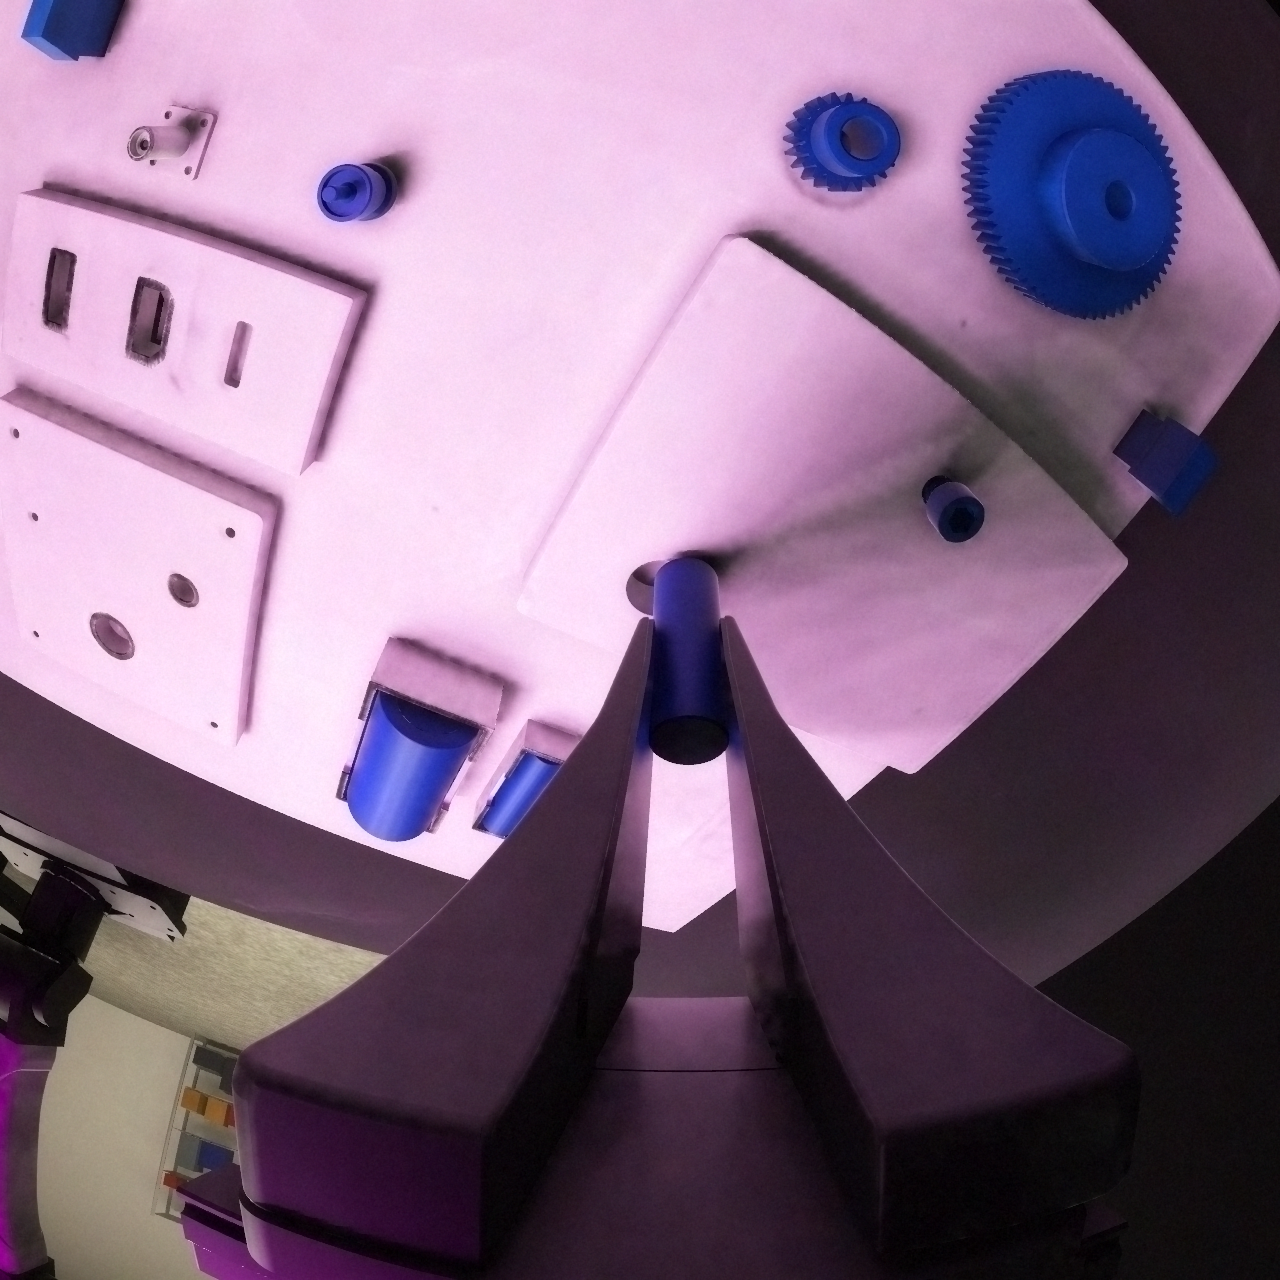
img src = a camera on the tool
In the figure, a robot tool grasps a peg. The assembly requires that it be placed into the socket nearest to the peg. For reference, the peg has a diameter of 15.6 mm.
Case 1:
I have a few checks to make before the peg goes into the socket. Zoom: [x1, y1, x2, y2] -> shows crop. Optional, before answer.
[520, 450, 840, 770]
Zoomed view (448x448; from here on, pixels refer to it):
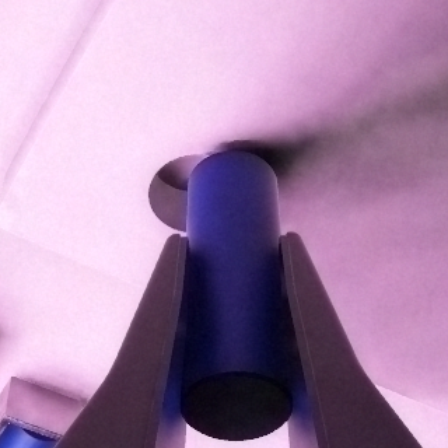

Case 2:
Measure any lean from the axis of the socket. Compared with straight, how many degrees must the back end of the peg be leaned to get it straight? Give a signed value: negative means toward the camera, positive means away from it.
-4°

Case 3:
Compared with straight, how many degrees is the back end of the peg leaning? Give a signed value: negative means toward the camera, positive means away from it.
+4°

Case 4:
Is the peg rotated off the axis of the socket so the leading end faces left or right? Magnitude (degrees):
Right, 3 degrees

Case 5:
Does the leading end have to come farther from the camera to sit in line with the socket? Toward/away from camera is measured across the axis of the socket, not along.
Yes

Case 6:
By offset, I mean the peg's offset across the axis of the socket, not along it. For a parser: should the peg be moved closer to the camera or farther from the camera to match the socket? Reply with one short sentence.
It should be moved farther from the camera.
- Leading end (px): (232, 184)
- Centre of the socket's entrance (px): (196, 195)
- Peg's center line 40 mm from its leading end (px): (236, 360)
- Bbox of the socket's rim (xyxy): [149, 154, 243, 232]
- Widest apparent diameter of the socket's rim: 94 px
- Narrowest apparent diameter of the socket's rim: 77 px
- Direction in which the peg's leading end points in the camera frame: [0.04, -0.69, 0.72]
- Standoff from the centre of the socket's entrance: 0.003 m
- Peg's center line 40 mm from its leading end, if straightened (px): (251, 344)
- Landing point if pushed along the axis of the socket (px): (231, 176)
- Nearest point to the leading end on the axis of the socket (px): (196, 203)
